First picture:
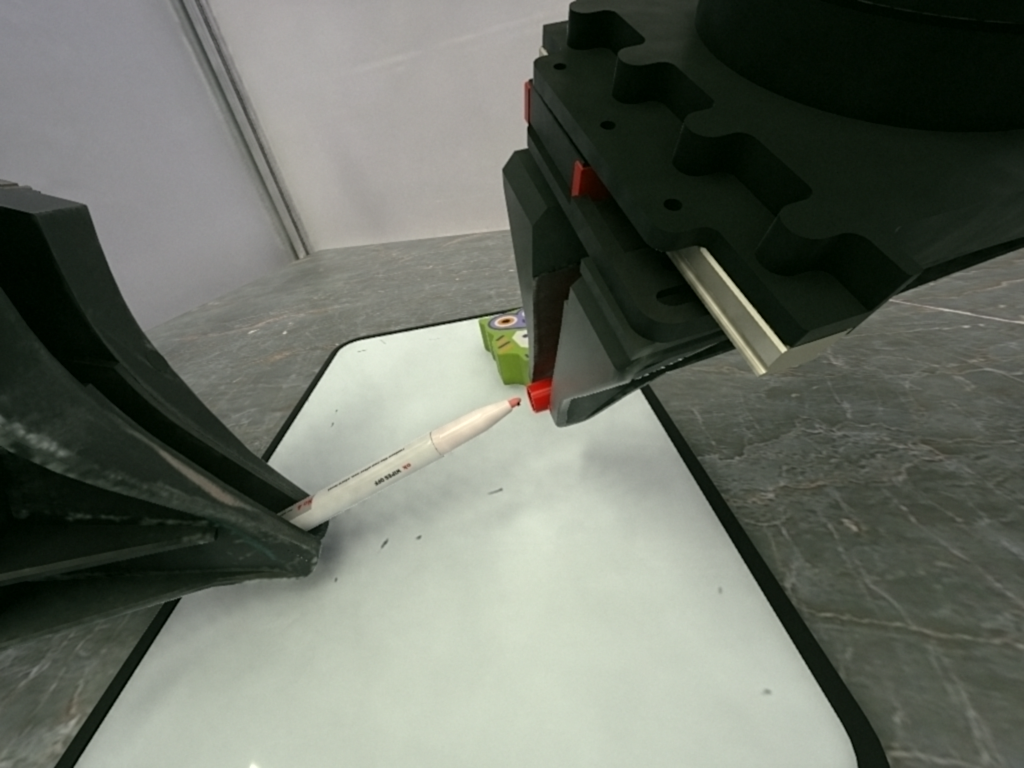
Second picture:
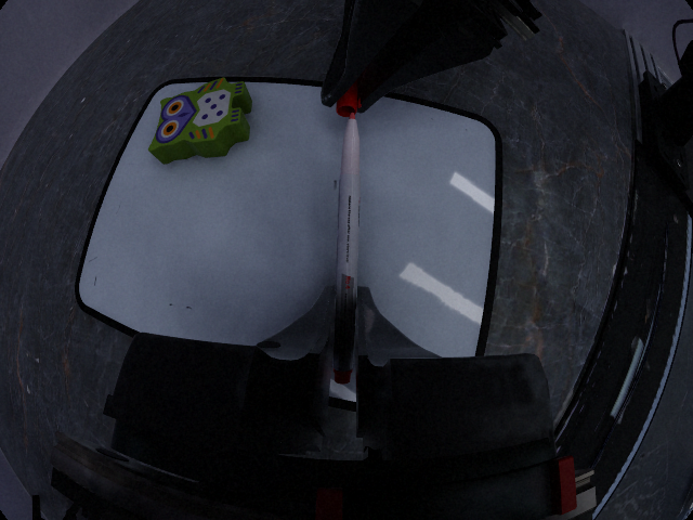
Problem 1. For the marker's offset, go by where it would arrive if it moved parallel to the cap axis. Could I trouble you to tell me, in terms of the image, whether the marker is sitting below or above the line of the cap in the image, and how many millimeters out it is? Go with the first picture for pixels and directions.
Above, 1.1 mm
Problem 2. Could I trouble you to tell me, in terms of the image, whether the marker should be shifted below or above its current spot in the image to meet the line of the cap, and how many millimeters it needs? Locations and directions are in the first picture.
Below, 1.1 mm
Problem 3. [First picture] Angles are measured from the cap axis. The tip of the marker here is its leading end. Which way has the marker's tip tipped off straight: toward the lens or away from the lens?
Toward the lens, by 9°.
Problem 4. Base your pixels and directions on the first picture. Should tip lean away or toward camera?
away
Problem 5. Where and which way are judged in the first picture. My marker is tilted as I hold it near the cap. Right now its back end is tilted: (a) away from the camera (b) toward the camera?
a
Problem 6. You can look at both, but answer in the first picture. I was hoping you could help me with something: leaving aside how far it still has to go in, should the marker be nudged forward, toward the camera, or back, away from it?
back
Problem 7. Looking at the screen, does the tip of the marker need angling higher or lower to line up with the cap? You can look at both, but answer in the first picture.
Lower
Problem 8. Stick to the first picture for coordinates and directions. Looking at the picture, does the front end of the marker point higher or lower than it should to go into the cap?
higher
